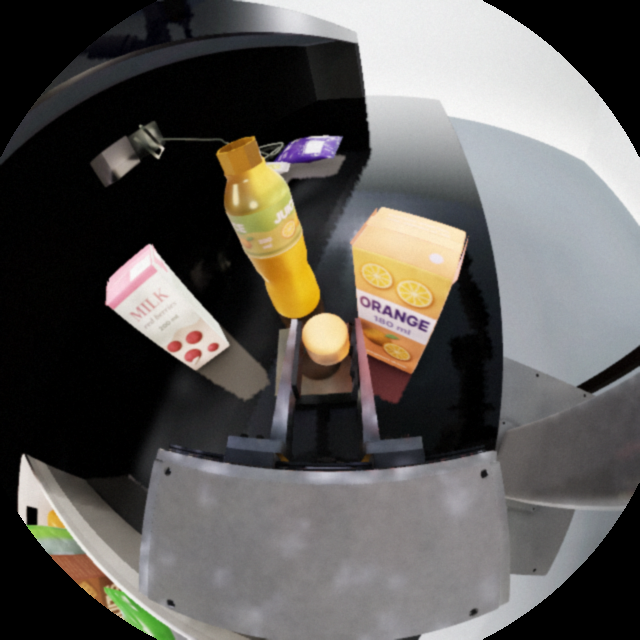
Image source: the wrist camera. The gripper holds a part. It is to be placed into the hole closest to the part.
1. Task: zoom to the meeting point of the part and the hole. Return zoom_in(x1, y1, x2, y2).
zoom_in(280, 300, 410, 430)
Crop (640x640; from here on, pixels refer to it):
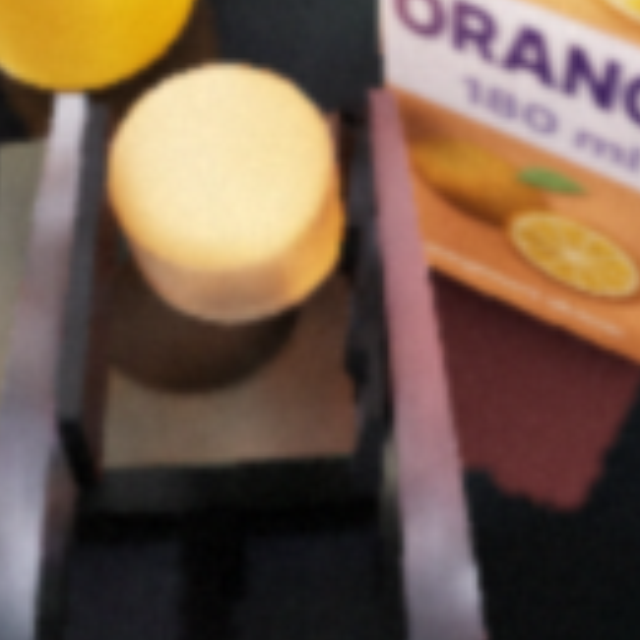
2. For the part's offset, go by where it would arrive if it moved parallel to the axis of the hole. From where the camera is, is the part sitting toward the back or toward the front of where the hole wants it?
back
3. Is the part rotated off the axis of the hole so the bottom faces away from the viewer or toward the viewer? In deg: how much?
3 degrees away
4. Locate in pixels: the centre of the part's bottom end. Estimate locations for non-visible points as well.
x=236, y=218
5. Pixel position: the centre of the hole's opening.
x=192, y=288
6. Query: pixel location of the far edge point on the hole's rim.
x=158, y=196
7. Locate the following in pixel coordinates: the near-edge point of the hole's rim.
x=229, y=387
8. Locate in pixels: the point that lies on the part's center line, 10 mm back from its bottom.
x=227, y=190
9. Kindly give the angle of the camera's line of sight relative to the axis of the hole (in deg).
25
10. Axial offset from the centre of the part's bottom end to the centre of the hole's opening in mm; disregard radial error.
12.5 mm
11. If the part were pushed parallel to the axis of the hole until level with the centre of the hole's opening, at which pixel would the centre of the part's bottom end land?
x=248, y=254
